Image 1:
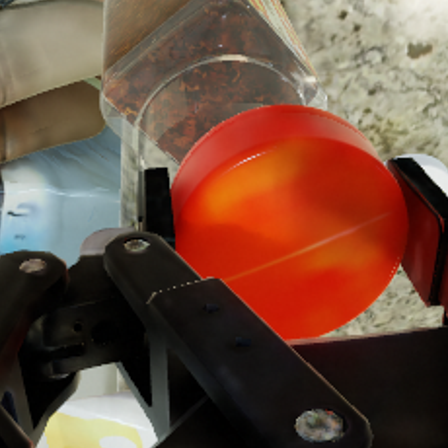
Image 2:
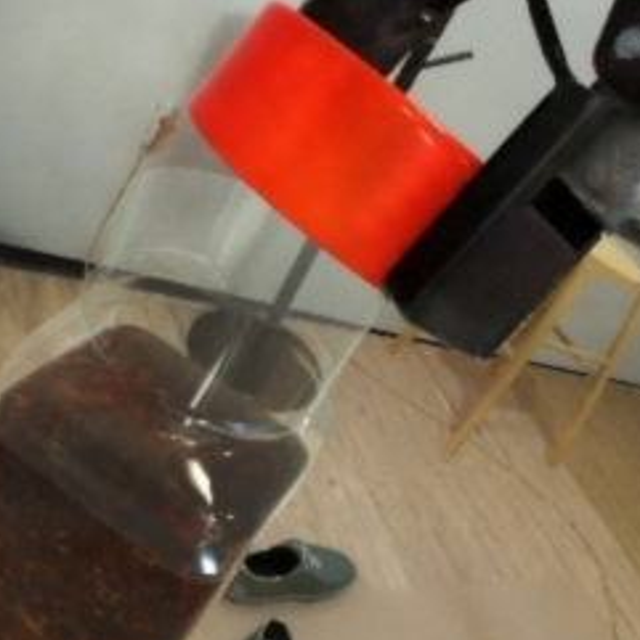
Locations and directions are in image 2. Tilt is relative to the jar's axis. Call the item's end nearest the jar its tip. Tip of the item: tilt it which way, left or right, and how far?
10° to the right

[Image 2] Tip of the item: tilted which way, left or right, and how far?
10° to the left

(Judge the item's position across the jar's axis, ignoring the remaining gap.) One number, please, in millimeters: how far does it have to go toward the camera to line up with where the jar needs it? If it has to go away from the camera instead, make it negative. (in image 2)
-6 mm

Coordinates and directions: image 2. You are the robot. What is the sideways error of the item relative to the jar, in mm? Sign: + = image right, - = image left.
+7 mm

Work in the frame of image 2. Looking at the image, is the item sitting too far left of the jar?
No

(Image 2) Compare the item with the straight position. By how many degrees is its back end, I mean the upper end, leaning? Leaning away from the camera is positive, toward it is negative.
+10°
